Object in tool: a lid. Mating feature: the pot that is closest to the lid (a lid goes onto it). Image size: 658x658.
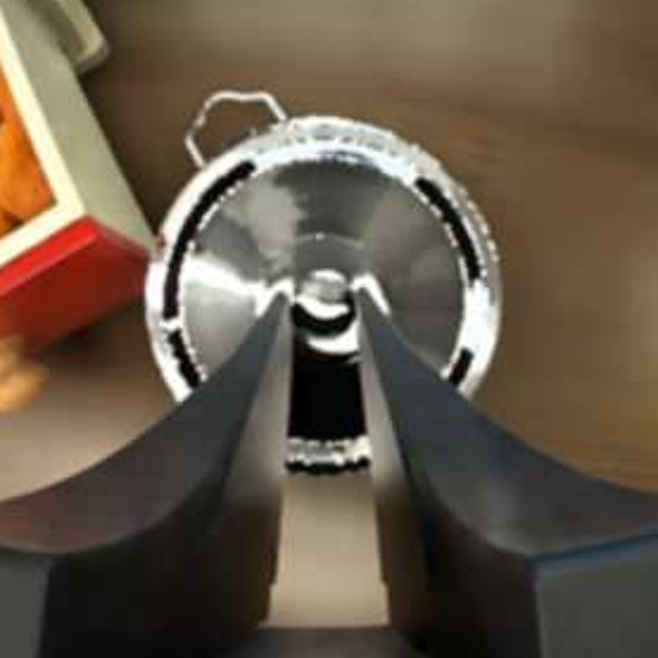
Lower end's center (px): x=323, y=302
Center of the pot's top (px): x=314, y=257
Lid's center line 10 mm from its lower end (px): x=322, y=306
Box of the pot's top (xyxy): [161, 117, 466, 416]
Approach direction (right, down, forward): [0.10, 0.18, 0.98]

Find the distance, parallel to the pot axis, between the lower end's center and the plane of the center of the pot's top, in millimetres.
Hard to tell from nearly end-on: probably 18 to 37 mm. A look from the side would help.
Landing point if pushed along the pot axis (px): x=321, y=313
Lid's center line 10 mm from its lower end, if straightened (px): x=324, y=297

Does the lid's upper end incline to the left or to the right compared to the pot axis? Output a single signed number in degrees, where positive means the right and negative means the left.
-2

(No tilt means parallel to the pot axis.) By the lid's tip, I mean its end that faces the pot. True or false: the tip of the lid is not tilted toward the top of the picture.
False

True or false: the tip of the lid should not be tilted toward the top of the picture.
True

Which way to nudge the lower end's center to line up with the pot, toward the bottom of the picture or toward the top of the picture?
Up

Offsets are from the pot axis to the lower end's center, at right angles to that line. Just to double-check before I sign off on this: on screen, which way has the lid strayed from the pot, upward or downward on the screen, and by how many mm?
Downward, 18.1 mm
